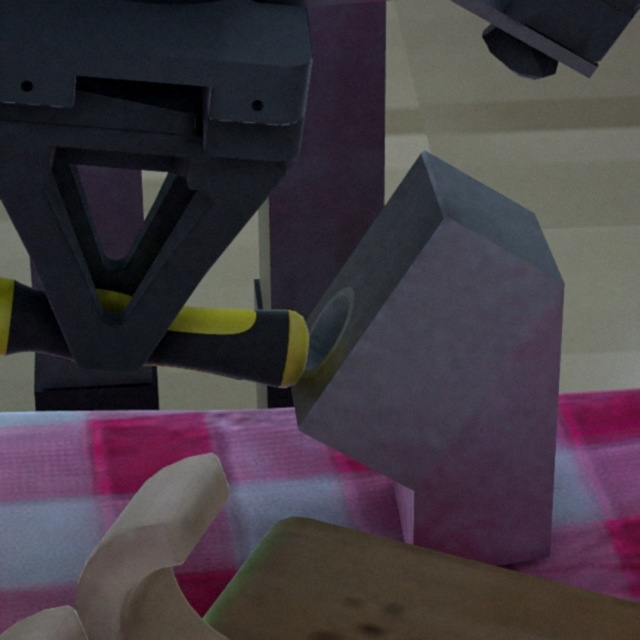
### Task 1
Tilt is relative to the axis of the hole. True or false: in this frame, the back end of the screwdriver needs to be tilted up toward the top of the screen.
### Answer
True

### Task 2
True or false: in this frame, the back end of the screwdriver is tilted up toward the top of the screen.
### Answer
False

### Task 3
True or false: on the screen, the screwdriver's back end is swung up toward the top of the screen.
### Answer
False

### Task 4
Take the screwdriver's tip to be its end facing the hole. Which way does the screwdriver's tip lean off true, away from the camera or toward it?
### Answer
Toward

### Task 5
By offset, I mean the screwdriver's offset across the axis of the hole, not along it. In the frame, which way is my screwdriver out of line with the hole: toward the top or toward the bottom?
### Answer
bottom
